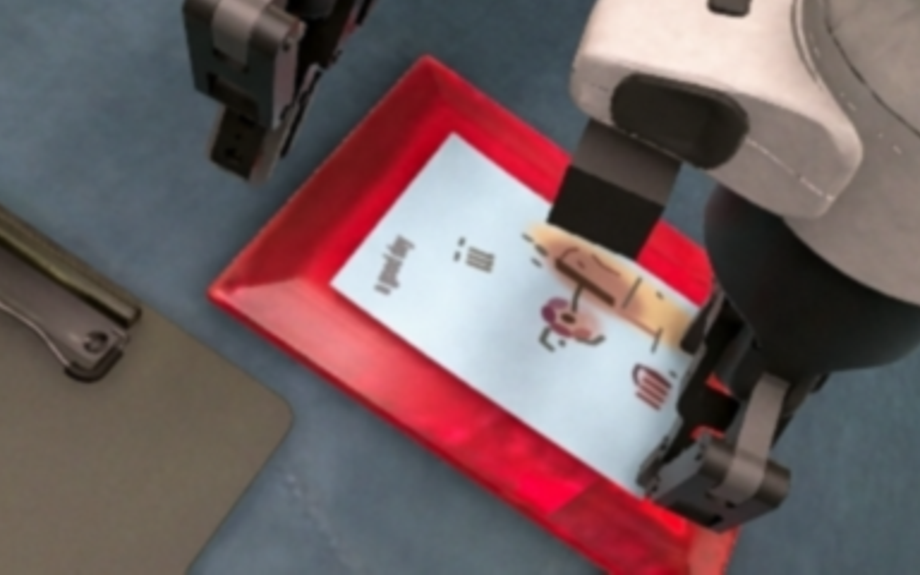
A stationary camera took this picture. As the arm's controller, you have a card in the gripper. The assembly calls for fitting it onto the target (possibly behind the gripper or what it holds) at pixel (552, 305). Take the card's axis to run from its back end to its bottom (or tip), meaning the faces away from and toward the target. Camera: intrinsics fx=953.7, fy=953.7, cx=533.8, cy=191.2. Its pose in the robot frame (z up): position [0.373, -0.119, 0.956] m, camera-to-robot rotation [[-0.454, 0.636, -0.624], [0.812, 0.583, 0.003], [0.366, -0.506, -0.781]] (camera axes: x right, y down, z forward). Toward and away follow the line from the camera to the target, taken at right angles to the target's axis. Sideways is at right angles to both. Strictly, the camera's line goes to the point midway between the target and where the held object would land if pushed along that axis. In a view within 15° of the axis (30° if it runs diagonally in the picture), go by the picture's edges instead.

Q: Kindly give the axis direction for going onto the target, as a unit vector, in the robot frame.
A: [0.00, 0.00, -1.00]

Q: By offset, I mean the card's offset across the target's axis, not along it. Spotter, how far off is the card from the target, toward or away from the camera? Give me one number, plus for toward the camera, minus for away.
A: +7.6 mm

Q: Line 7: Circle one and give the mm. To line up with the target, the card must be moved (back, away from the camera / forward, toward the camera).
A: Back, away from the camera, 7.6 mm

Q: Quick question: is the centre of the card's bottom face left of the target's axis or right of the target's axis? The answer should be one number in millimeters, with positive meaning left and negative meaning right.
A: -13.7

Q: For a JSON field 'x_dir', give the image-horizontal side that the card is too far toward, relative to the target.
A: right

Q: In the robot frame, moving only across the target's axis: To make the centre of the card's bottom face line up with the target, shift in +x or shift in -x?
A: -x

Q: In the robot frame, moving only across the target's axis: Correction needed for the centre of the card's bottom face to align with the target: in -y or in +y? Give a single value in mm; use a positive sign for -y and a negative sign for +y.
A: 12.0

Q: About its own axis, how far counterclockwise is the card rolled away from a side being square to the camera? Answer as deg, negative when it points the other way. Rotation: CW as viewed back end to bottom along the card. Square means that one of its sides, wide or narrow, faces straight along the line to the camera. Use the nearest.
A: 13

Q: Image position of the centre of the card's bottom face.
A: (573, 331)

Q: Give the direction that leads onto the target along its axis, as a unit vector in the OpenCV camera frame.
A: [-0.37, 0.51, 0.78]

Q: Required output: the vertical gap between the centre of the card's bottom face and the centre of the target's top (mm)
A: 8.7

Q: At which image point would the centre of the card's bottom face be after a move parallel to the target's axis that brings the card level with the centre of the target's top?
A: (565, 339)
